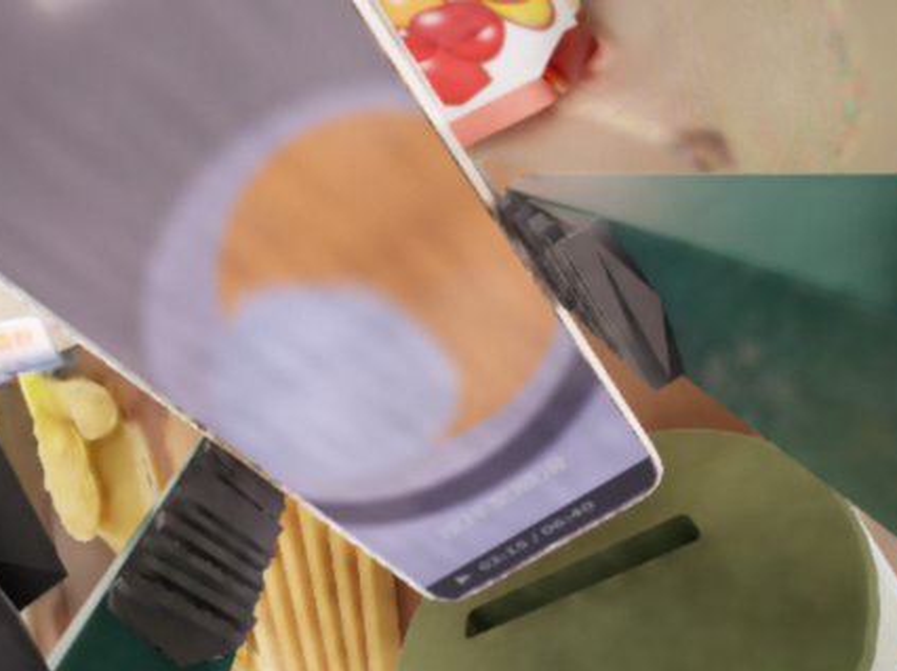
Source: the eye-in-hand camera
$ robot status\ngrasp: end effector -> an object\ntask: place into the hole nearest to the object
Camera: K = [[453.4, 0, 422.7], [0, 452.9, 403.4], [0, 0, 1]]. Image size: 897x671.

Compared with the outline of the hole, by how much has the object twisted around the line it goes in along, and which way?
Anticlockwise, 7°.

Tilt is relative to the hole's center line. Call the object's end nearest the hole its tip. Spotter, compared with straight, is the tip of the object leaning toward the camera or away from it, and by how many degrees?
Away from the camera, 17°

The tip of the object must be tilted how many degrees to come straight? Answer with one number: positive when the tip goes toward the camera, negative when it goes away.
+17°

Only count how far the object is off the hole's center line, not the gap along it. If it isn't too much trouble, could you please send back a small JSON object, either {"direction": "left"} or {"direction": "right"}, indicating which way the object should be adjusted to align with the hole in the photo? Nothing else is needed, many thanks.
{"direction": "left"}
